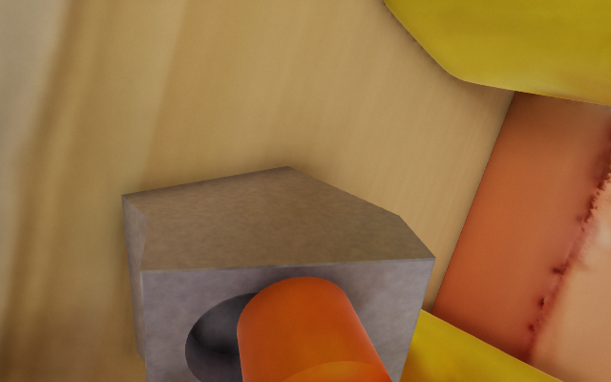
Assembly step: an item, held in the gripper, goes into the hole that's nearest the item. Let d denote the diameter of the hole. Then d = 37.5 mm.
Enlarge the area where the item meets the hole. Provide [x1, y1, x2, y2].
[140, 12, 510, 382]
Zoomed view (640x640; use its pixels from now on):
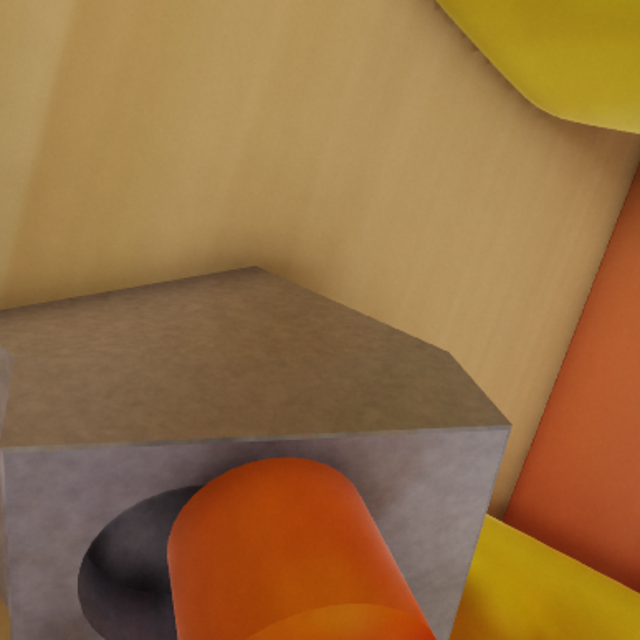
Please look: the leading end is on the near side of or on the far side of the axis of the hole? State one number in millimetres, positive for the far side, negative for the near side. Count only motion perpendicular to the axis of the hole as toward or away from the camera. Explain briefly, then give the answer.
Leading end at (269, 539), hole at (194, 576)
Gap along the axis ≈ 0.3 mm
Pushed straight in, it lands at (268, 538)
Its miss has a component of 17.2 px to the near side
Scale that way ≈ 4.46 px/mm
Offset = 17.2 / 4.46 = 3.9 mm
Final answer: -3.9
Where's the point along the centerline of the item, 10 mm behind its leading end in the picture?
(283, 586)
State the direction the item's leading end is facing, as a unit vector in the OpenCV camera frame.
[-0.23, -0.44, 0.87]
